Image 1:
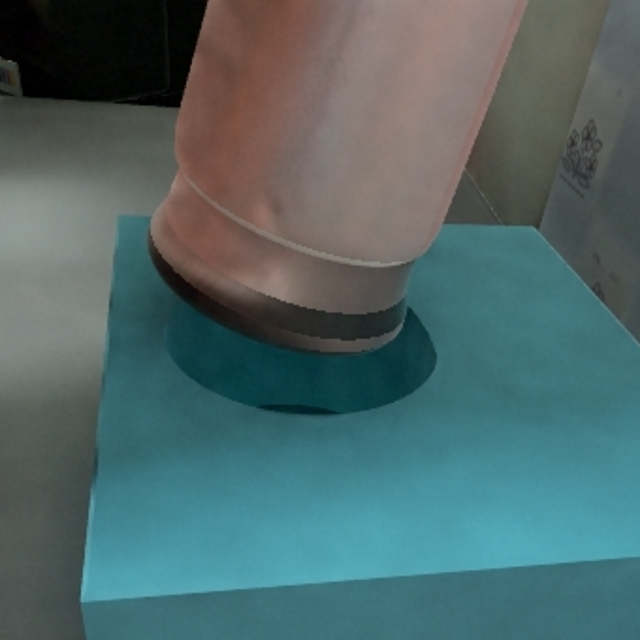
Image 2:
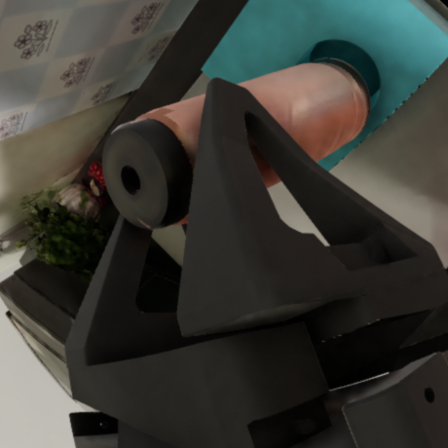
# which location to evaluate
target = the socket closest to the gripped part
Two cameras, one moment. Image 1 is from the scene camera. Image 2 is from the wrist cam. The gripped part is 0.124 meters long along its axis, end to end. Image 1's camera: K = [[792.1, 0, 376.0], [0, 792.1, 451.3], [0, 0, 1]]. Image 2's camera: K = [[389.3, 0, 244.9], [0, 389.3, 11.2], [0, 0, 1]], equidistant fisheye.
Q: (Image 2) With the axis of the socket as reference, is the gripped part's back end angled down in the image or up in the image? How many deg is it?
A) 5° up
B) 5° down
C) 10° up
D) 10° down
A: C

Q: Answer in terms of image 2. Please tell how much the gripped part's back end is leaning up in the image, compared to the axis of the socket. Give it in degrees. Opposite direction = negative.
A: 10

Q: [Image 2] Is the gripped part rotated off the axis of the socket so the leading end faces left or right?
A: Right

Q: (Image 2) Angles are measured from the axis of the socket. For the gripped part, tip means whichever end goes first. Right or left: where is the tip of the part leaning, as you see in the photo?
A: right

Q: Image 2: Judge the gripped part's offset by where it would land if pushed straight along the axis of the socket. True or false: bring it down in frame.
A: False

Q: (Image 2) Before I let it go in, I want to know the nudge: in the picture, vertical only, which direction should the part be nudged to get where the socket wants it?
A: Up
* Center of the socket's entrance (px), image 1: (303, 333)
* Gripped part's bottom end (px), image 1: (278, 281)
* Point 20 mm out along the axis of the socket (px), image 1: (310, 225)
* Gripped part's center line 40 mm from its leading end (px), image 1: (355, 48)
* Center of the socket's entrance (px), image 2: (334, 84)
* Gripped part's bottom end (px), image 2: (328, 102)
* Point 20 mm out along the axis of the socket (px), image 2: (324, 98)
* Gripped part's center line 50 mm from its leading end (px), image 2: (277, 124)
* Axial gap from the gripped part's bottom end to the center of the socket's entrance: 6.5 mm
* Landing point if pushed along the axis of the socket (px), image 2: (332, 98)
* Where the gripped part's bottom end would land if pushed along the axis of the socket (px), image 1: (276, 314)

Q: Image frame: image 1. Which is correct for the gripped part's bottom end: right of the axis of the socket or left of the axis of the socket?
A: Left

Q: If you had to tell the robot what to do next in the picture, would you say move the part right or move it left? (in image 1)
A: I'd say move it right.
